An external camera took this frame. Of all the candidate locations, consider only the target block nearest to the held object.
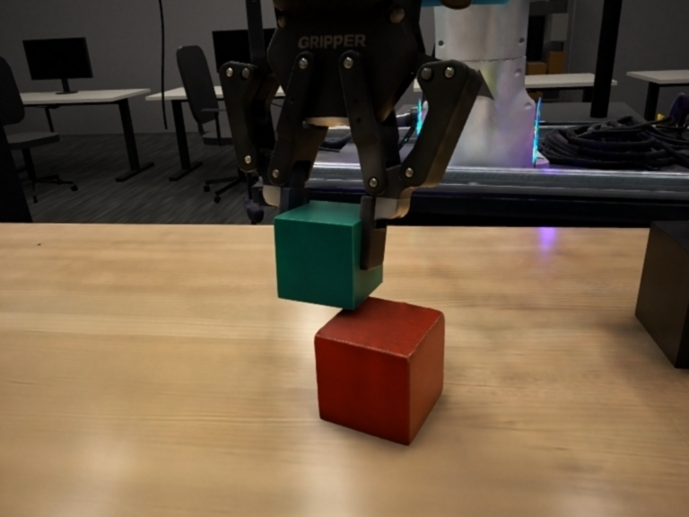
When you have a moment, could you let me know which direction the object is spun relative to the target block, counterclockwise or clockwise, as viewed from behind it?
Counterclockwise
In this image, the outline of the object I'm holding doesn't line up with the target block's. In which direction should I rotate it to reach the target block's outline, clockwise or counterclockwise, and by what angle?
Clockwise, 5°.
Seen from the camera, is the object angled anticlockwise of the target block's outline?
Yes
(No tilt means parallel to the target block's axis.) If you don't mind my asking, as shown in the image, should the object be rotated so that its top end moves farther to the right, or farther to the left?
Its top end should move 2° farther to the left.
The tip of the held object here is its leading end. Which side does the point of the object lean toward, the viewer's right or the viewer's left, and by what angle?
The viewer's left, 2°
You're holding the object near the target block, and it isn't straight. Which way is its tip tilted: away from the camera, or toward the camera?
toward
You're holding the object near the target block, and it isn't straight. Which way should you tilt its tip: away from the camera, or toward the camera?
away
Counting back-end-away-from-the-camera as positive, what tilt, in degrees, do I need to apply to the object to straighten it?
-4 degrees
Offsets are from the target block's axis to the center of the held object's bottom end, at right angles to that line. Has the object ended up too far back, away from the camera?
Yes
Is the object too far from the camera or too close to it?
Too far from the camera, by 32.5 mm.
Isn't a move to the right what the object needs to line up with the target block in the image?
Yes
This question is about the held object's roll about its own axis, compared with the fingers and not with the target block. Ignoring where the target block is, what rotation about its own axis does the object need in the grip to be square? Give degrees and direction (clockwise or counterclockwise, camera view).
5° clockwise
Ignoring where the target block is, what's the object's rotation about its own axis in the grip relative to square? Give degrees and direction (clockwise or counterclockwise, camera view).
5° counterclockwise
